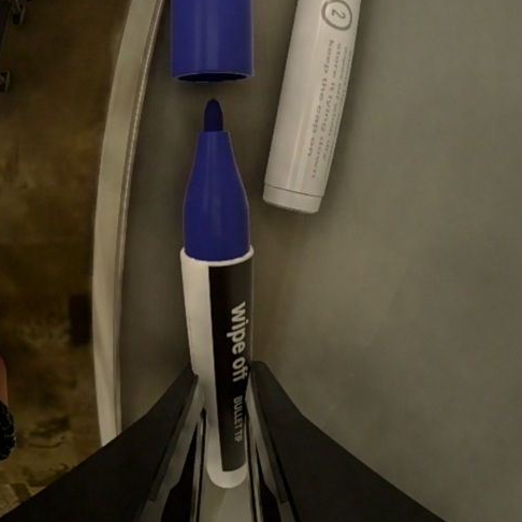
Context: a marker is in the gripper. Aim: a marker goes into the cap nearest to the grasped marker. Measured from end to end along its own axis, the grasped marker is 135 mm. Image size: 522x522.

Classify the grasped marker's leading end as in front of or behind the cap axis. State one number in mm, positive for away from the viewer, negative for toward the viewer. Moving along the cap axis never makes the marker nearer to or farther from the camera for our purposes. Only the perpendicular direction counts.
-2

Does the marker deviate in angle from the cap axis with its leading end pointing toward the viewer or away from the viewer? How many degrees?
Away, 2°

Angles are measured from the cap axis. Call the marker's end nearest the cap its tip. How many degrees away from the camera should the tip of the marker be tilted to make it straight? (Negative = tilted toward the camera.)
-2°

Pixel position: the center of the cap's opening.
(212, 77)

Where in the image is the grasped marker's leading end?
(212, 97)

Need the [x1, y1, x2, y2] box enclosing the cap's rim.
[177, 72, 247, 81]

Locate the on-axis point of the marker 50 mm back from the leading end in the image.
(219, 305)

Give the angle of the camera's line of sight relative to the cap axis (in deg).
83°

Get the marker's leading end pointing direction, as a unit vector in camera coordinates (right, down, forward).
[-0.01, -0.93, -0.37]

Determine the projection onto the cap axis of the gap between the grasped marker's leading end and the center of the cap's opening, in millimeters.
5 mm

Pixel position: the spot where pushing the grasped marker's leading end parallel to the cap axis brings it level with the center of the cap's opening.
(212, 76)
